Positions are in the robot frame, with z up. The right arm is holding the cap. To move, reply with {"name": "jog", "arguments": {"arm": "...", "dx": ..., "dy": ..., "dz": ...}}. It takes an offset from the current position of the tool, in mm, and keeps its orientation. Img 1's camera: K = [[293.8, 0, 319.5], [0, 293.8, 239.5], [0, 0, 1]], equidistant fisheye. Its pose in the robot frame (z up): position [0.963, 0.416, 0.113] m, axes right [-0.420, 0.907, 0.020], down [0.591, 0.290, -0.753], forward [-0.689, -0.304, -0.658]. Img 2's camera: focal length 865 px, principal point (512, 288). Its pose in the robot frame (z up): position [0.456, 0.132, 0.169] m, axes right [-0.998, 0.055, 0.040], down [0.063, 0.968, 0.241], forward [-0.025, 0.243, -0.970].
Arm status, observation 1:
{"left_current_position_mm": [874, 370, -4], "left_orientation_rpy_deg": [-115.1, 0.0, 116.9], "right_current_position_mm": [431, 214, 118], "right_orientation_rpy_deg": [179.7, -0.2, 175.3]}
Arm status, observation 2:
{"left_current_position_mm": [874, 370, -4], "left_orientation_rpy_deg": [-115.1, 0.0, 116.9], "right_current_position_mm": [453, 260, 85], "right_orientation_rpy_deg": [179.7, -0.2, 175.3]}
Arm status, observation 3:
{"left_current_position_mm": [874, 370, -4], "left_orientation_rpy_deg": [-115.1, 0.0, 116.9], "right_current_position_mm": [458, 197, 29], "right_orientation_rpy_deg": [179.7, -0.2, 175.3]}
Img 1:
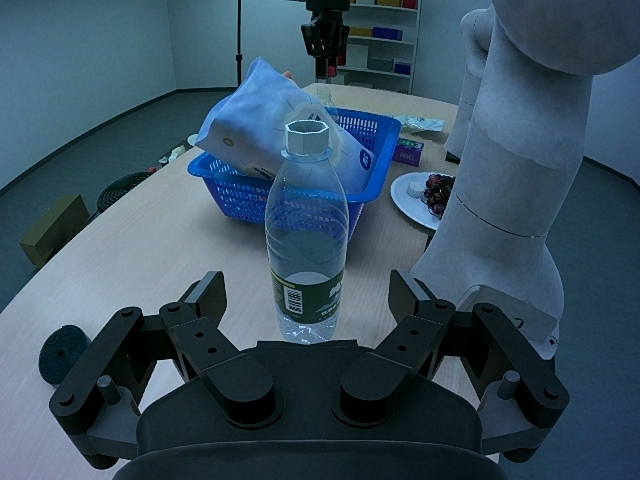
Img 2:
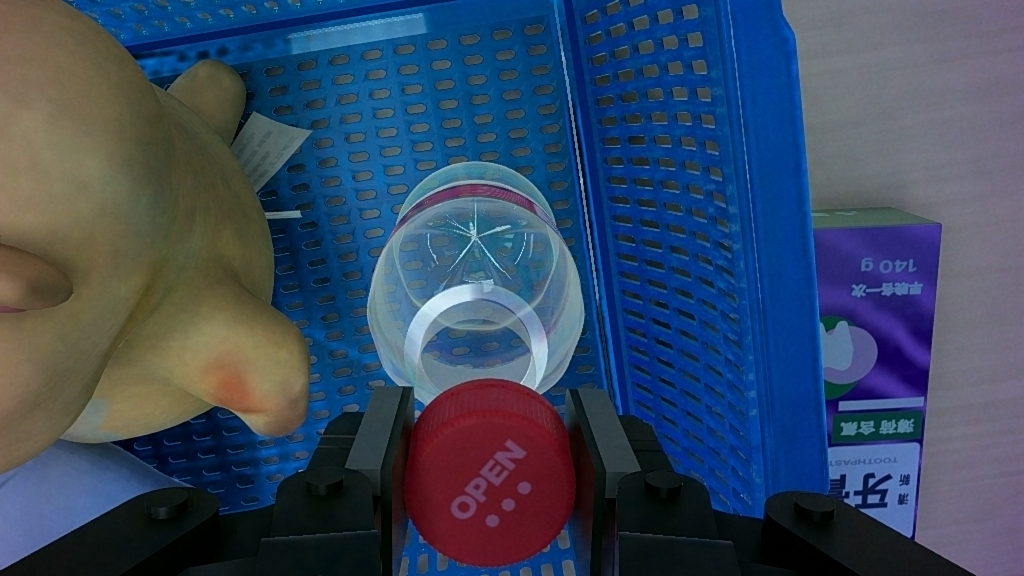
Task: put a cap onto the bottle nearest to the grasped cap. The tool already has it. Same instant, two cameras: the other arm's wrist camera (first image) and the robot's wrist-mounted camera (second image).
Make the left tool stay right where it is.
{"name": "jog", "arguments": {"arm": "left", "dx": 0, "dy": 0, "dz": 0}}

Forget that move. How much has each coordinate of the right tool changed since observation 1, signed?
[27, -17, -89]
